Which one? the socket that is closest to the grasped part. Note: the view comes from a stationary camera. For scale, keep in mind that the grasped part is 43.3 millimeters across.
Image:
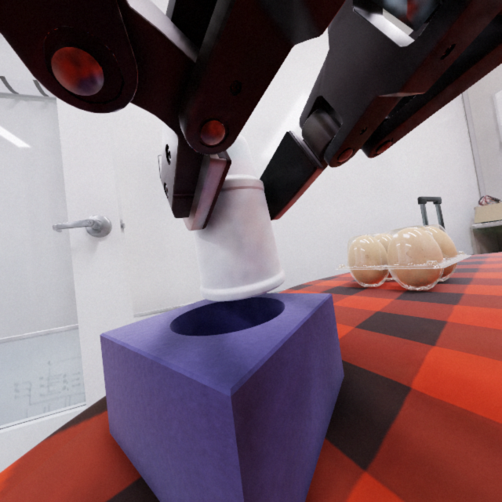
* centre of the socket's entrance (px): [229, 311]
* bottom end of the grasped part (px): [243, 284]
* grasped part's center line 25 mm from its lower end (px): [234, 236]
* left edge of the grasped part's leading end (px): [201, 293]
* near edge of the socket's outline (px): [228, 333]
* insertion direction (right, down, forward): [0.13, 0.99, -0.04]
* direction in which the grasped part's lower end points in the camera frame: [0.18, 0.98, 0.10]
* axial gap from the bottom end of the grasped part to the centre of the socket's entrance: 7.5 mm
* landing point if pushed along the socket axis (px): [245, 299]
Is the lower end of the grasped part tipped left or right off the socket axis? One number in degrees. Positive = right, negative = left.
3
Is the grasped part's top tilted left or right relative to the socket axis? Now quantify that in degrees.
3 degrees left
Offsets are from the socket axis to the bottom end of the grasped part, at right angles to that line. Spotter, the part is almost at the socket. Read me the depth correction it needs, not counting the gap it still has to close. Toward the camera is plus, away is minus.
+17.5 mm
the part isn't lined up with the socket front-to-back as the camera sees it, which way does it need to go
forward, toward the camera
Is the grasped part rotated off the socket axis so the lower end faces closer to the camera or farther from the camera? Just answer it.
farther
